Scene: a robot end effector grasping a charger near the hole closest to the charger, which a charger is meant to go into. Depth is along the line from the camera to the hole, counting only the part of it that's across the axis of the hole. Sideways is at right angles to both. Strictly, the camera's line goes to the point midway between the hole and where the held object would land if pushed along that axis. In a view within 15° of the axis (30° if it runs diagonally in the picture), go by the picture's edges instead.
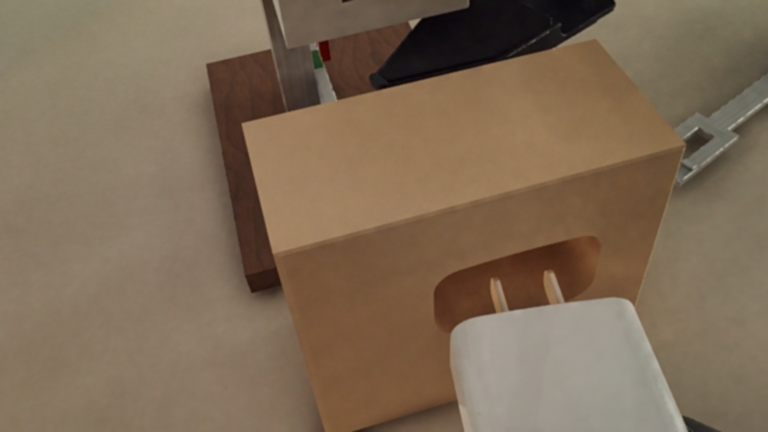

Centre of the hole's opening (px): (517,286)
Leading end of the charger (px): (520,277)
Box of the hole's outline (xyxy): [432, 228, 605, 339]
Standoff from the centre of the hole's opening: 3 mm
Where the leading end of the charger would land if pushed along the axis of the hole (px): (515,268)

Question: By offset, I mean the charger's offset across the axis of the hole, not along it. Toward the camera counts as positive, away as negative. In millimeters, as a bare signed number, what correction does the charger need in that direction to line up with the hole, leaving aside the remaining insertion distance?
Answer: -7

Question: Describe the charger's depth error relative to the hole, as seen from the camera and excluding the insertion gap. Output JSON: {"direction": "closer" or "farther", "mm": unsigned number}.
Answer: {"direction": "closer", "mm": 7}

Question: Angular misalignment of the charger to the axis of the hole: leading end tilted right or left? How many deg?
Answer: Right, 8 deg

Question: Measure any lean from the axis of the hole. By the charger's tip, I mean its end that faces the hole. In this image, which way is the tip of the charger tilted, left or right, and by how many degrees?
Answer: Right, 8 degrees

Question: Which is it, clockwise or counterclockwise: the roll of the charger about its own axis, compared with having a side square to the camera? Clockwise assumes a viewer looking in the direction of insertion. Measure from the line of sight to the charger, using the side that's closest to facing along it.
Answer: Clockwise
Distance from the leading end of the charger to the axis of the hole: 7 mm
